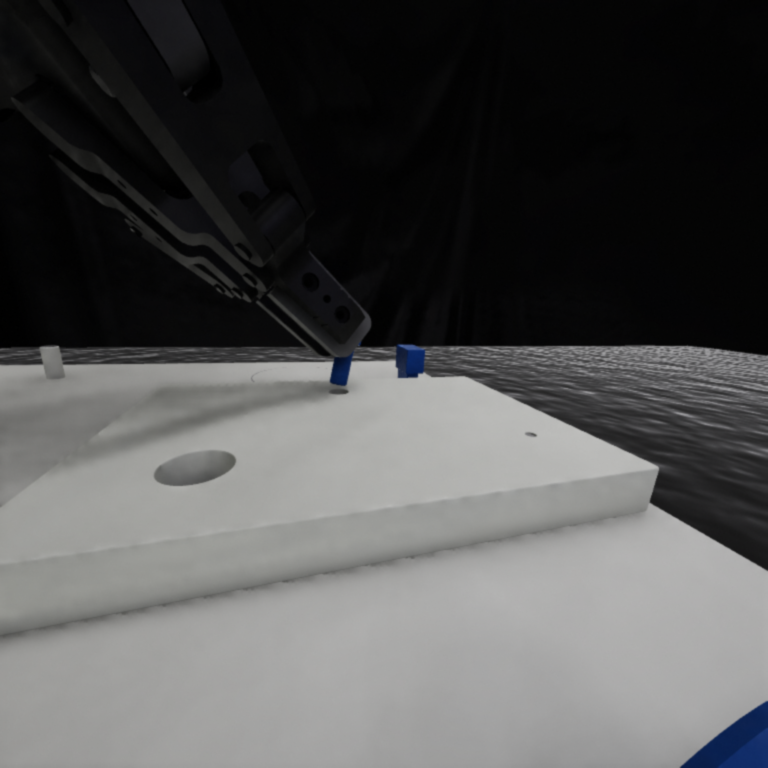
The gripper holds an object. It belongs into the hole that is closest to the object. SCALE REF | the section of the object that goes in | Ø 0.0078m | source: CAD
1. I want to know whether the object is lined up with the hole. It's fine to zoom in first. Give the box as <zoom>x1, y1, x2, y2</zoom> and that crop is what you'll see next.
<zoom>280, 310, 380, 410</zoom>
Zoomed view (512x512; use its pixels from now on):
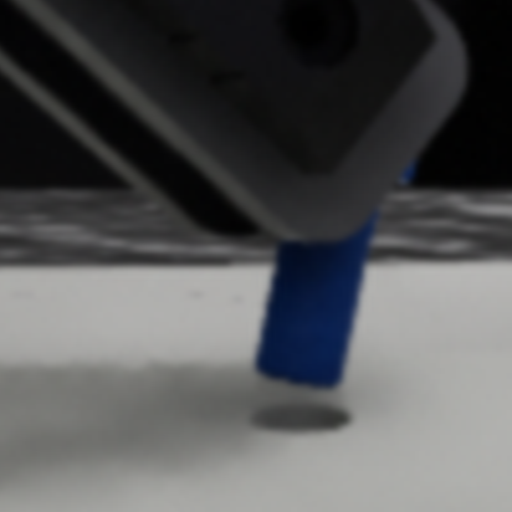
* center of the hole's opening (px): [298, 415]
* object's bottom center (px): [296, 379]
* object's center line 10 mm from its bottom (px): [320, 267]
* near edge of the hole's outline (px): [298, 430]
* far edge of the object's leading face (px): [295, 374]
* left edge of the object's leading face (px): [252, 370]
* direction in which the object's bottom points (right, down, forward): [-0.21, 0.97, 0.08]
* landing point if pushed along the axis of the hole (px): [296, 404]
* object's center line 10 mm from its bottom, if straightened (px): [297, 267]
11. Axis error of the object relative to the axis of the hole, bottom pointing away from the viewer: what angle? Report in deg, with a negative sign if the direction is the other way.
-9
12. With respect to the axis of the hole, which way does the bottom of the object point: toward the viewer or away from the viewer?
toward
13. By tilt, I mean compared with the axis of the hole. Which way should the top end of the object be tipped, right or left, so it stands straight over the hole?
It should be tipped left.
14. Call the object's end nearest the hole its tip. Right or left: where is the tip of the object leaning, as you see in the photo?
left
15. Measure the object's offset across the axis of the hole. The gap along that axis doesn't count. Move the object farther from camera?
No
